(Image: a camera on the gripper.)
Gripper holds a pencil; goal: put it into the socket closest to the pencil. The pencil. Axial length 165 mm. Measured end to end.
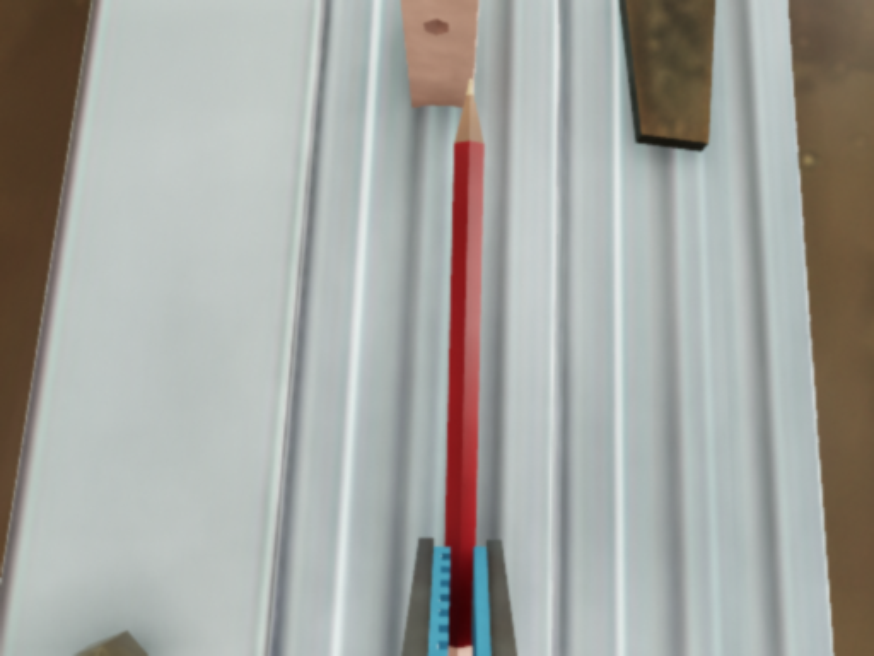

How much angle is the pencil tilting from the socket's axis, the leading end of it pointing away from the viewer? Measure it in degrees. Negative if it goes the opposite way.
-9
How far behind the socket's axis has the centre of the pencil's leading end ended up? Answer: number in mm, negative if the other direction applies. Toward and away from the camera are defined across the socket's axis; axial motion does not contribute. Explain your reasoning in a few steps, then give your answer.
Leading end at (470, 79), socket at (436, 27)
Gap along the axis ≈ 13.6 mm
Pushed straight in, it lands at (472, 27)
Its miss has a component of 1.3 px toward the viewer
Scale that way ≈ 2.48 px/mm
Offset = 1.3 / 2.48 = 0.5 mm
Answer: -0.5
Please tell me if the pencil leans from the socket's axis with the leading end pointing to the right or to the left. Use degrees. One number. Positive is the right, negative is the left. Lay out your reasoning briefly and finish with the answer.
Leading end at (470, 79)
50 mm back along its center line: (465, 288)
If it were straight, that would be at (462, 282)
The difference has a component of 4.8 px to the right
At about 4.34 px/mm, that's 4.8 / 4.34 = 1.1 mm
Its rear end leans asin(1.1 / 50) = 1° that way, so its leading end points to the left
Answer: -1
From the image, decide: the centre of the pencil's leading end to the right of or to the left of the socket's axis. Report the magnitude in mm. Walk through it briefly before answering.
Leading end at (470, 79), socket at (436, 27)
Gap along the axis ≈ 13.6 mm
Pushed straight in, it lands at (472, 27)
Its miss has a component of 36.2 px to the right
Scale that way ≈ 4.13 px/mm
Offset = 36.2 / 4.13 = 8.8 mm
Answer: 8.8 mm right
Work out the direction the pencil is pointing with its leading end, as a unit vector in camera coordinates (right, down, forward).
[0.02, -1.00, 0.03]
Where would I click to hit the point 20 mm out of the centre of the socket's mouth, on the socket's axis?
(432, 103)
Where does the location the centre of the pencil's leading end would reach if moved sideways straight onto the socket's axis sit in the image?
(433, 78)
